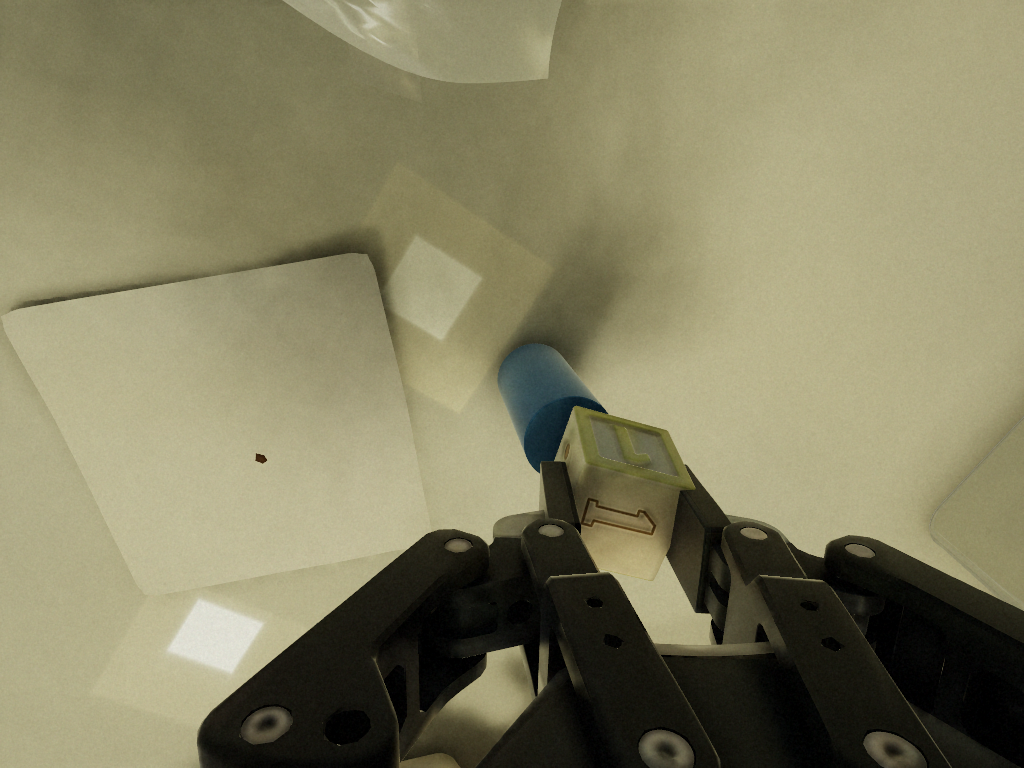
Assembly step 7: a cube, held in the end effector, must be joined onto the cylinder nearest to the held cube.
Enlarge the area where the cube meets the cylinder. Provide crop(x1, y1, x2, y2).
crop(520, 310, 780, 570)
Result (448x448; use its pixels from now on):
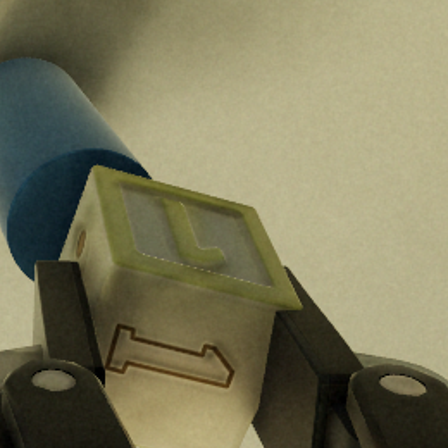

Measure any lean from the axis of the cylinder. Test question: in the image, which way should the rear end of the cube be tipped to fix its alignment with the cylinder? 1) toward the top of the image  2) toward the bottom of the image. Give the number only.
1

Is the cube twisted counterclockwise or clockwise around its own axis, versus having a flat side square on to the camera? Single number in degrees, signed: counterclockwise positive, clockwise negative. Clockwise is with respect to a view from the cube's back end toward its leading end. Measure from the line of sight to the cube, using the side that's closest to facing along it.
-33

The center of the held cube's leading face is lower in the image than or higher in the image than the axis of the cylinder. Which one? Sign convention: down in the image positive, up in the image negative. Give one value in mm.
2

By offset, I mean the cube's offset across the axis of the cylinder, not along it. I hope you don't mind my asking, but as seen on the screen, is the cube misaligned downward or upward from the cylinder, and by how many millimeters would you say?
Downward, 2 mm

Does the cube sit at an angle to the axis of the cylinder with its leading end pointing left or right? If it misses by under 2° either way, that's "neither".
right

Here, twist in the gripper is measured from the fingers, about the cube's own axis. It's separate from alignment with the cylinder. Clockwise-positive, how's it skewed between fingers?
+14°

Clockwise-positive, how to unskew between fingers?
-14°

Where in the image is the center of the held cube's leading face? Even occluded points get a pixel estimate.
[145, 259]

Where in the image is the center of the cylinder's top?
[86, 225]

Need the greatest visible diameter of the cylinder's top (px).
161

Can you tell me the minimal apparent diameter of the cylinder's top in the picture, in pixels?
140

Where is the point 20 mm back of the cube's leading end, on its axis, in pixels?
[165, 327]

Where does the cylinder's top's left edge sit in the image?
[6, 230]

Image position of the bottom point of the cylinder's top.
[83, 296]

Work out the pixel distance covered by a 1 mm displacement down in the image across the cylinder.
5.1

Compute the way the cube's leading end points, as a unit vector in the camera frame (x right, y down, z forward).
[-0.02, -0.41, 0.91]

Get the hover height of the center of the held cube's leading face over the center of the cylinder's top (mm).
10

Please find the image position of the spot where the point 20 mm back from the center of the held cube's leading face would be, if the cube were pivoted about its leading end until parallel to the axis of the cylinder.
[184, 318]

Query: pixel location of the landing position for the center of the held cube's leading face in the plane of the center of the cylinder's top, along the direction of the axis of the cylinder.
[128, 234]

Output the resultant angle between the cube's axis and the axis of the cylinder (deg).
9
